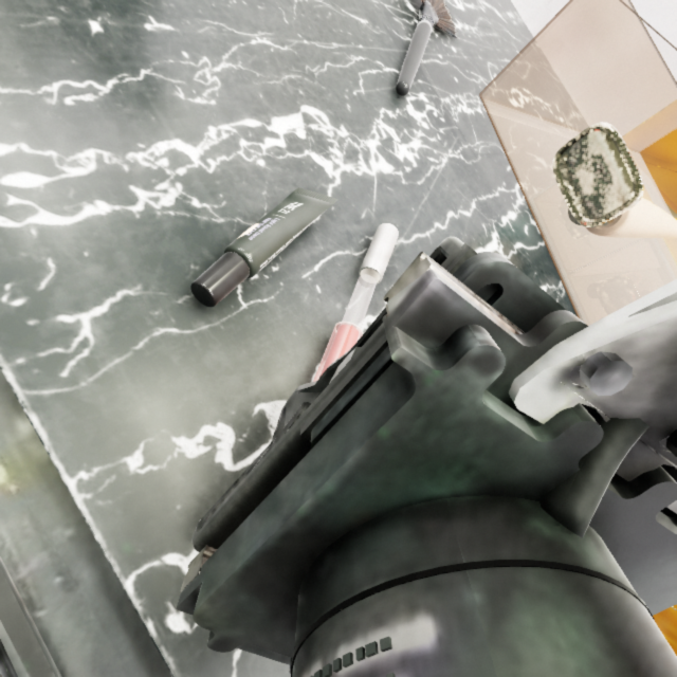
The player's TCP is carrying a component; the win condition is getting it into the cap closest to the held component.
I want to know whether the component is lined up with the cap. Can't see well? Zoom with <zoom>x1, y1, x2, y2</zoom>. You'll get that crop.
<zoom>330, 220, 440, 330</zoom>
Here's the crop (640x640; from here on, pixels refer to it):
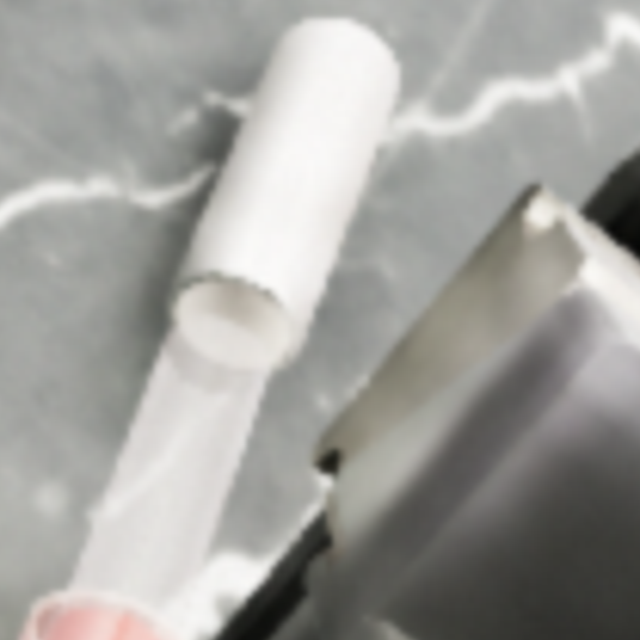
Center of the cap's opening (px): [232, 325]
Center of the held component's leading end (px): [217, 356]
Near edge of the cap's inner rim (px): [248, 286]
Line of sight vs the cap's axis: 48 degrees
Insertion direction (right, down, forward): [0.33, -0.78, 0.53]
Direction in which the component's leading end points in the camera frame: [0.30, -0.77, 0.57]
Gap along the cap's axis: 6.7 mm
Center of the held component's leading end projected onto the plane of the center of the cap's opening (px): [236, 308]
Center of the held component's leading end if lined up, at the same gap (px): [213, 373]
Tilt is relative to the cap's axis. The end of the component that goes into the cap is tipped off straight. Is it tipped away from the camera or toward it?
away
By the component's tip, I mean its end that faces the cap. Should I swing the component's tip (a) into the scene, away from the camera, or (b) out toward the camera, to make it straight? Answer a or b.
b
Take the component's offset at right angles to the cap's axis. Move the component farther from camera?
Yes
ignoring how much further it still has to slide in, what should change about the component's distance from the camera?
make it farther
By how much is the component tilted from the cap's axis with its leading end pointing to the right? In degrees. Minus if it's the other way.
-1
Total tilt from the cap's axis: 3 degrees
